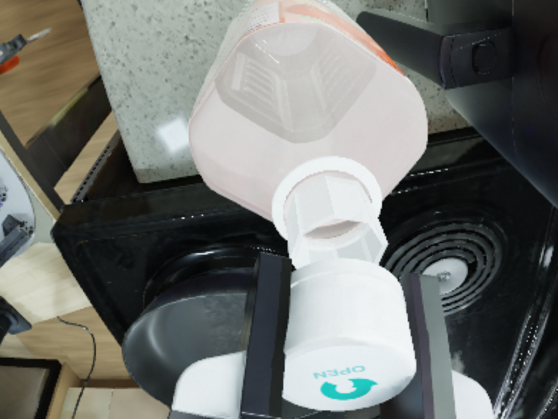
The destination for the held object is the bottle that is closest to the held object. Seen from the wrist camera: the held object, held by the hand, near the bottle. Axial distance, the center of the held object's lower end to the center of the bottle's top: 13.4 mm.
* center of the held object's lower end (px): (338, 304)
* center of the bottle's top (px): (339, 252)
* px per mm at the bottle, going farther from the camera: 2.9
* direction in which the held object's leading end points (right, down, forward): [-0.05, -0.45, 0.89]
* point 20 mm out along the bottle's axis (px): (353, 311)
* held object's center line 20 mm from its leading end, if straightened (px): (352, 374)
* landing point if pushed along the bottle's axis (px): (330, 266)

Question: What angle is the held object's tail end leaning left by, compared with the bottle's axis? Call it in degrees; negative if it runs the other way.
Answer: 4.1

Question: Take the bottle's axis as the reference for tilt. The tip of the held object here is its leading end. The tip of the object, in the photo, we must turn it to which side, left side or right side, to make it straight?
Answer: left

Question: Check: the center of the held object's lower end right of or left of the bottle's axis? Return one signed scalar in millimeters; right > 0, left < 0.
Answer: -3

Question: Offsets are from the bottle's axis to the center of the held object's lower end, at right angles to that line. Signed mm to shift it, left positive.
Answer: -3 mm

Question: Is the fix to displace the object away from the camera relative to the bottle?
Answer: No

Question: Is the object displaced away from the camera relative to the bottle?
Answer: Yes
